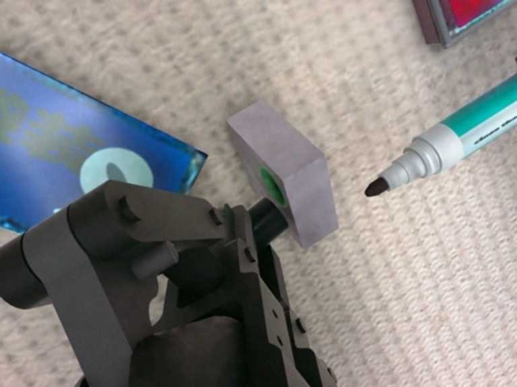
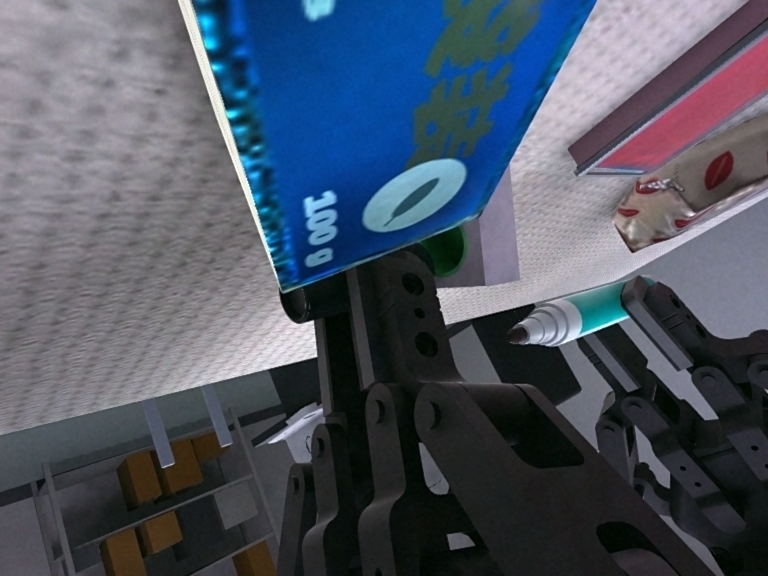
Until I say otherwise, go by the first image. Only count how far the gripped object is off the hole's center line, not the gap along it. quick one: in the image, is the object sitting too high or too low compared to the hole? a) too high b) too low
b

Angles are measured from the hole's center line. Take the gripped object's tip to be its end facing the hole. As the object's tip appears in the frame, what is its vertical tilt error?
Tip tilted up

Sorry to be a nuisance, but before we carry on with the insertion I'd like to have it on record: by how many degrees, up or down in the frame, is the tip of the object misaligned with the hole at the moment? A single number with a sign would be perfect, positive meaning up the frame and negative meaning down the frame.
+7°

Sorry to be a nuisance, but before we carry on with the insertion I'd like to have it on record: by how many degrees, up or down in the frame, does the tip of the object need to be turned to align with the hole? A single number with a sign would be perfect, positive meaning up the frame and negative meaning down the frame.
-7°

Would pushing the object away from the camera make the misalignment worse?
Yes

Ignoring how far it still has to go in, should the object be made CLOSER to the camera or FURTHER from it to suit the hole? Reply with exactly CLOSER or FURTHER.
CLOSER

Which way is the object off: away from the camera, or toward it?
away
